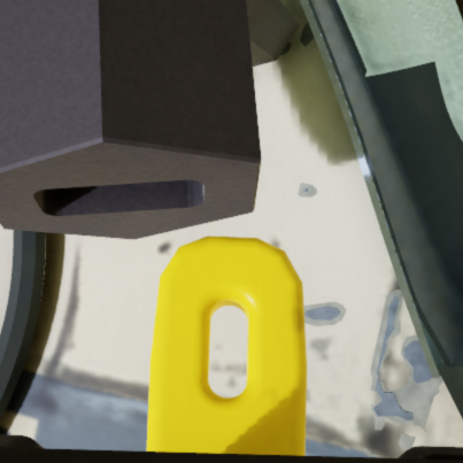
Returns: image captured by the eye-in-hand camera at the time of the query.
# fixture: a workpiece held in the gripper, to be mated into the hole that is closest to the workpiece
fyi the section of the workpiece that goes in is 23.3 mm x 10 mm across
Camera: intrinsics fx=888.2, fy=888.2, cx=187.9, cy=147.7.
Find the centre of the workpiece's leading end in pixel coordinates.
[232, 241]
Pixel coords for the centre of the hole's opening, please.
[121, 198]
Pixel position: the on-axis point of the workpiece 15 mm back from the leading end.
[229, 333]
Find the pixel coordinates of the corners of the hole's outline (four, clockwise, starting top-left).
[29, 190], [203, 178], [204, 206], [45, 217]
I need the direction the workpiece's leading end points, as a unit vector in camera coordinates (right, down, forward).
[0.05, -0.93, 0.36]
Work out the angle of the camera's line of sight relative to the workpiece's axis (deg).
75
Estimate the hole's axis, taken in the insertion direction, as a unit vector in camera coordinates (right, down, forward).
[-0.06, -0.93, 0.36]
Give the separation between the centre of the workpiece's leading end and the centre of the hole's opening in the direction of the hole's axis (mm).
9.5
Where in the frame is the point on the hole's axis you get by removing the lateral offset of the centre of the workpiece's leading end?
[123, 253]
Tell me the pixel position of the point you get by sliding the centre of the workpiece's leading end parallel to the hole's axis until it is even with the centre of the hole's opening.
[227, 186]
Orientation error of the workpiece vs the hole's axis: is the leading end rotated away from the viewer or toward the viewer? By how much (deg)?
0 deg
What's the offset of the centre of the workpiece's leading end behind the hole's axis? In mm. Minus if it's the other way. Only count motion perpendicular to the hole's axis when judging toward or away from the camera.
-3.2
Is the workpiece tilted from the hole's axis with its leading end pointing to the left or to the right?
right
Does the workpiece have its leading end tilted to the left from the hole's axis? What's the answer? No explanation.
no
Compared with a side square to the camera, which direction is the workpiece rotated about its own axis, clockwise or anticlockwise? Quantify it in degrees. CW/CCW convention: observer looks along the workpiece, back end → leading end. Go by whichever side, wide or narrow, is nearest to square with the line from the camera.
1 deg clockwise
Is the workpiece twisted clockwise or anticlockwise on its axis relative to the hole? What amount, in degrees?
0 deg
